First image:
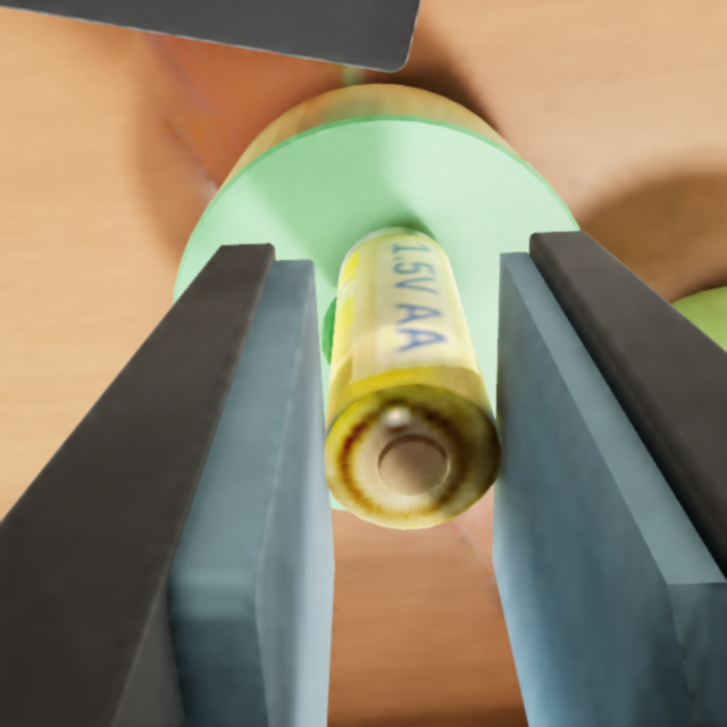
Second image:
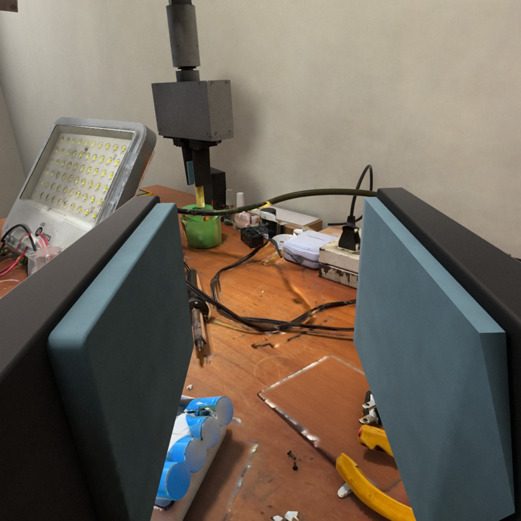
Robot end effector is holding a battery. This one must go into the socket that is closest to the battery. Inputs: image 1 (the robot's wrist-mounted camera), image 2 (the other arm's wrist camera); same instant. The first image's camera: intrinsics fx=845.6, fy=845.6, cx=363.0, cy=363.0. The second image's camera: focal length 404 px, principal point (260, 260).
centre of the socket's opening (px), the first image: (386, 336)
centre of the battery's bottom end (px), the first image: (395, 280)
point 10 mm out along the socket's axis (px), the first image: (389, 367)
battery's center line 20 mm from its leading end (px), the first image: (401, 342)
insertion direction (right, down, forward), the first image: [-0.01, -0.40, 0.92]
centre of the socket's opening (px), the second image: (196, 208)
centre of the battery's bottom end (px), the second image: (200, 206)
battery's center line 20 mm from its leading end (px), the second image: (199, 195)
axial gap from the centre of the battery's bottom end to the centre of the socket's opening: 1.3 mm
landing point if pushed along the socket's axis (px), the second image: (201, 207)
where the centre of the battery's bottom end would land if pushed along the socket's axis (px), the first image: (395, 277)

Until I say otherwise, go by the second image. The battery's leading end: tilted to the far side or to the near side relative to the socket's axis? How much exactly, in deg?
0°

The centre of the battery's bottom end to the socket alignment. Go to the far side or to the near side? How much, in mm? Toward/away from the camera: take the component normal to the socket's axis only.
3.4 mm to the near side

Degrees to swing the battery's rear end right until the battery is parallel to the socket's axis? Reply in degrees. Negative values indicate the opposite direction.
1

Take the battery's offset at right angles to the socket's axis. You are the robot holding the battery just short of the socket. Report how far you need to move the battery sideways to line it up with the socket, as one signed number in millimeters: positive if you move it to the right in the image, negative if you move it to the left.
-7.4 mm

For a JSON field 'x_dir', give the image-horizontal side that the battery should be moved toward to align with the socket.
left

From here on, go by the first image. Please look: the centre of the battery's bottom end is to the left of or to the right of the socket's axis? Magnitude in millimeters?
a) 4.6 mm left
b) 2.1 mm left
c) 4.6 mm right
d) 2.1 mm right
d

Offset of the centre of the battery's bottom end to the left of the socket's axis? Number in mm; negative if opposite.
-2.1

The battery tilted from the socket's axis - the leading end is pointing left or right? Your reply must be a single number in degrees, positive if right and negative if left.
1

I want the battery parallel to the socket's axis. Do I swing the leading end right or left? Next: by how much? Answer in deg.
1° left

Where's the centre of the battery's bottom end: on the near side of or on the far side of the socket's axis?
near side

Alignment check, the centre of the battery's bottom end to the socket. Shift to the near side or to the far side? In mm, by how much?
7.9 mm to the far side
